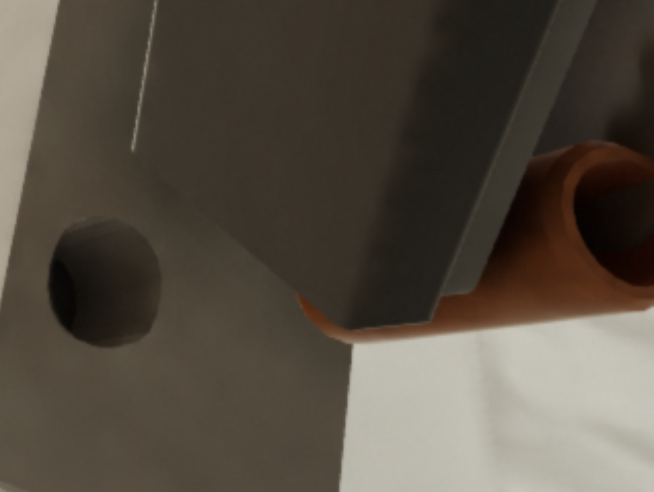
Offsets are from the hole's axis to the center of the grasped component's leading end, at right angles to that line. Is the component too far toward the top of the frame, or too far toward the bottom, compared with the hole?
Too far toward the bottom
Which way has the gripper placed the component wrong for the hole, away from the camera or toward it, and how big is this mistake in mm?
Toward the camera, 1.5 mm.
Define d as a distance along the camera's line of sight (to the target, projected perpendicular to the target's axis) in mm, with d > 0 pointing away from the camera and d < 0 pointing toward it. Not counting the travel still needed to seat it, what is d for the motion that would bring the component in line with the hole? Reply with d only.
1.5
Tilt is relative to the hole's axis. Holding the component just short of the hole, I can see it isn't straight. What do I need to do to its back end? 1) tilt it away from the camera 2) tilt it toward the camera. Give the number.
1
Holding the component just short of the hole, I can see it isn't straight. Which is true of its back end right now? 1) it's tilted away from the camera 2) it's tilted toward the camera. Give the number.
2
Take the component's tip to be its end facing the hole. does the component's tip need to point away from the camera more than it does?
no
